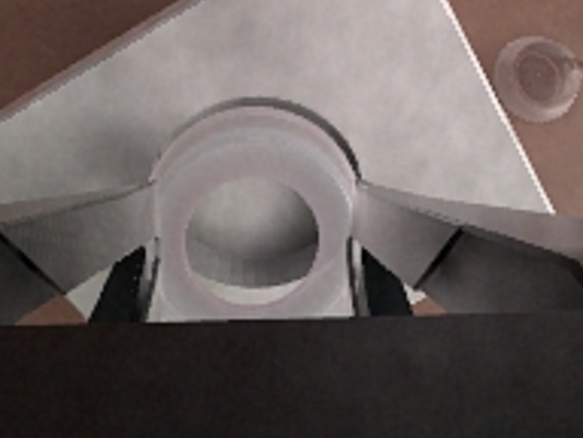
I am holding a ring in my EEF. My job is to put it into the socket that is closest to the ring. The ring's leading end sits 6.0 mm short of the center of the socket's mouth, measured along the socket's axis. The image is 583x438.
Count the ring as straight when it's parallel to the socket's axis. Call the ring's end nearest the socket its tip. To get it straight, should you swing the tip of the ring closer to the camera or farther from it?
closer
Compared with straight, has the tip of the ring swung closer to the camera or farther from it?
farther
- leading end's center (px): (254, 211)
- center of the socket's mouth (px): (257, 197)
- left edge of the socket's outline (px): (148, 192)
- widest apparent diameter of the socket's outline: 214 px
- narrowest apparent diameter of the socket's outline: 190 px
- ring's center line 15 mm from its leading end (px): (253, 236)
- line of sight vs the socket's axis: 29°
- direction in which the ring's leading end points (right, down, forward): [-0.10, -0.08, 0.99]
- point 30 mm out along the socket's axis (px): (251, 285)
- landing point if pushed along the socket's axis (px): (255, 197)
